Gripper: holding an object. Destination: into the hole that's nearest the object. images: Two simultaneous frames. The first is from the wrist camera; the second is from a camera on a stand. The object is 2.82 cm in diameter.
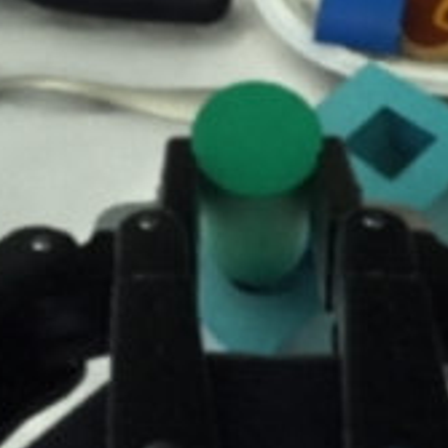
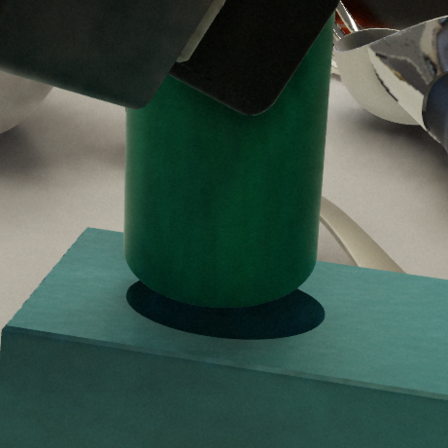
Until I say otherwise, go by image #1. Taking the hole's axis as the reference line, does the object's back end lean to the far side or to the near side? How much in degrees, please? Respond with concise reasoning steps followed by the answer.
Leading end at [253, 233]
50 mm back along its center line: [256, 152]
If it were straight, that would be at [213, 115]
The difference has a component of 42.1 px to the near side
At about 3.32 px/mm, that's 42.1 / 3.32 = 12.7 mm
Its back end leans asin(12.7 / 50) = 15° that way, so its leading end points to the far side
So: near side, 15°

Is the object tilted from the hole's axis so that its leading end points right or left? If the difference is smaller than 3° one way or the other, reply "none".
left

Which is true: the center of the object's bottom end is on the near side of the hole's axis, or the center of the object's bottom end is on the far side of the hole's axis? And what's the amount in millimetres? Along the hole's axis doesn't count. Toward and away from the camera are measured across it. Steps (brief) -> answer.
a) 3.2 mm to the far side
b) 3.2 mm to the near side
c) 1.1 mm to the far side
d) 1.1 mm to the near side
Image #1: leading end at [253, 233], hole at [268, 247]
Image #2: leading end at [219, 253], hole at [225, 303]
Let g be the gap along the axis, d the offset away from image #1's camera, and s the offset to the right in image #1
s ≈ -2.7 mm
In image #1 it looks 4.7 mm out along the axis: 0.55 g + 0.84 d + 0.01 s = 4.7
In image #2 it looks 7.3 mm out along the axis: 0.94 g + 0.27 d - 0.19 s = 7.3
Solving: g = 6.9 mm, d = 1.1 mm
So: c

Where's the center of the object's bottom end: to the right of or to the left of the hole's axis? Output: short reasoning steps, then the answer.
Leading end at [253, 233], hole at [268, 247]
Gap along the axis ≈ 6.8 mm
Pushed straight in, it lands at [257, 247]
Its miss has a component of 9.7 px left
Scale that way ≈ 3.6 px/mm
Offset = 9.7 / 3.6 = 2.7 mm
So: left
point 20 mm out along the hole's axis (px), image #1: [255, 206]
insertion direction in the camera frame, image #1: [0.25, 0.71, 0.66]
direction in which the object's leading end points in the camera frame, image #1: [0.07, 0.56, 0.83]
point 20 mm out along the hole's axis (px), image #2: [238, 172]
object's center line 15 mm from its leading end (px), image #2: [223, 166]
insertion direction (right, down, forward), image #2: [-0.07, 0.96, 0.28]
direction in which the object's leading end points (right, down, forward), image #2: [0.00, 0.84, 0.54]
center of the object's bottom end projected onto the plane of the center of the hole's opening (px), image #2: [215, 297]
